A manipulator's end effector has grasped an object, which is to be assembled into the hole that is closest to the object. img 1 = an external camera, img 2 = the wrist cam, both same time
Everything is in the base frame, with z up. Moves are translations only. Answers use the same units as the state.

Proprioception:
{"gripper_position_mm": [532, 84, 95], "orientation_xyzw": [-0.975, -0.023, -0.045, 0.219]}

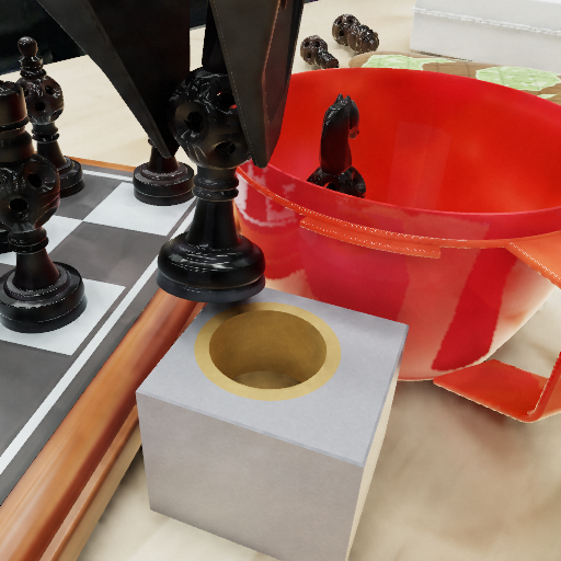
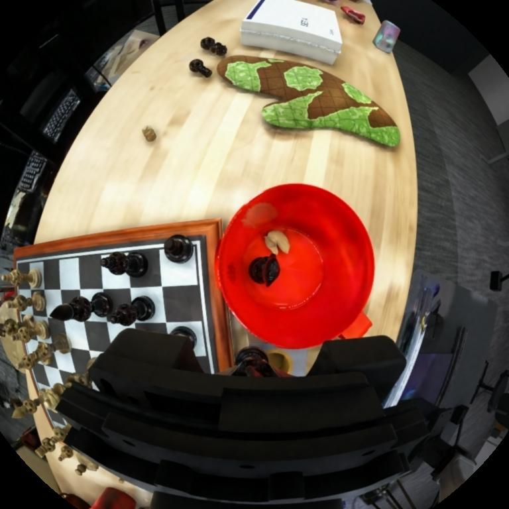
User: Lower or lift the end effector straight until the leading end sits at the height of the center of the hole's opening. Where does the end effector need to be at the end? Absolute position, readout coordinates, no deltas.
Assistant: [532, 84, 86]
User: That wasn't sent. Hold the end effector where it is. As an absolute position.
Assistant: [532, 84, 95]
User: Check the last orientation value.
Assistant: [-0.975, -0.023, -0.045, 0.219]
